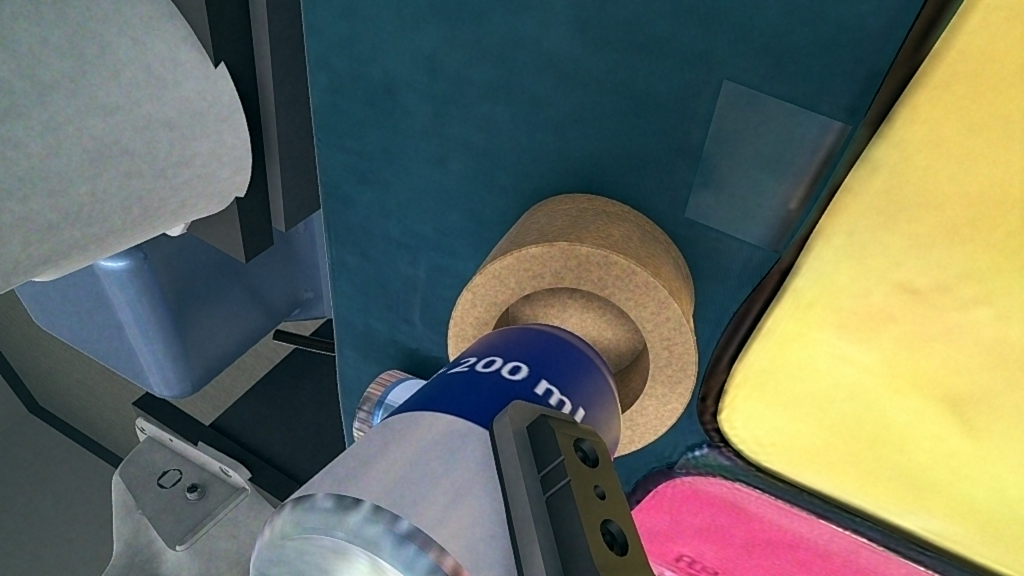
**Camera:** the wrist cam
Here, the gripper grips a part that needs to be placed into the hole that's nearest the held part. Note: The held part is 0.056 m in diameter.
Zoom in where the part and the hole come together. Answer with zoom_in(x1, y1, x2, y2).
zoom_in(340, 156, 760, 576)
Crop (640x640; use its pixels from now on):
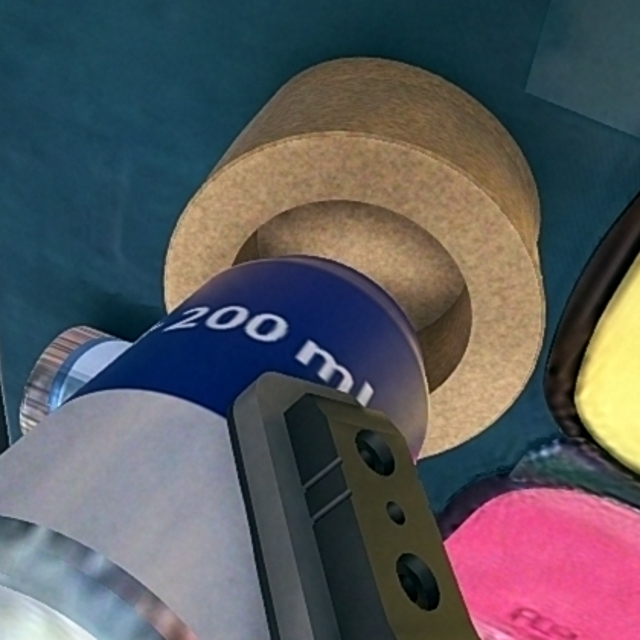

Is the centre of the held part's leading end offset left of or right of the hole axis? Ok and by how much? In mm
Left, 4.1 mm

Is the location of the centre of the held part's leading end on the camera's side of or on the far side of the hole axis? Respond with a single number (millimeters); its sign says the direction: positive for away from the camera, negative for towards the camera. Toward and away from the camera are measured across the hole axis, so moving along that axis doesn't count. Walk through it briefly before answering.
Leading end at x=312, y=360, hole at x=345, y=313
Gap along the axis ≈ 14.4 mm
Pushed straight in, it lands at x=322, y=325
Its miss has a component of 18.5 px away from the camera
Scale that way ≈ 3.66 px/mm
Offset = 18.5 / 3.66 = 5.1 mm
So: 5.1

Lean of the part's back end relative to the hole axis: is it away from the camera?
No

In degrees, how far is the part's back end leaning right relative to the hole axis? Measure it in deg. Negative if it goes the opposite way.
-11

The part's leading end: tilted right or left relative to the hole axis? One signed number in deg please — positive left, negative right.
-11

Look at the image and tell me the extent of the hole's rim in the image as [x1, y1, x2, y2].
[225, 200, 471, 414]

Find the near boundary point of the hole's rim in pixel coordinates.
x=375, y=205

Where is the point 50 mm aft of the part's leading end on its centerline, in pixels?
x=214, y=496

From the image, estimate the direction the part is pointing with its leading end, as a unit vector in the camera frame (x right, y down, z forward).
[0.38, -0.28, 0.88]

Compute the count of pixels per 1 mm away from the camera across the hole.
3.7

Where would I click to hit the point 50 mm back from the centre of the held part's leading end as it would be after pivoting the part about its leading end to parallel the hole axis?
x=262, y=532
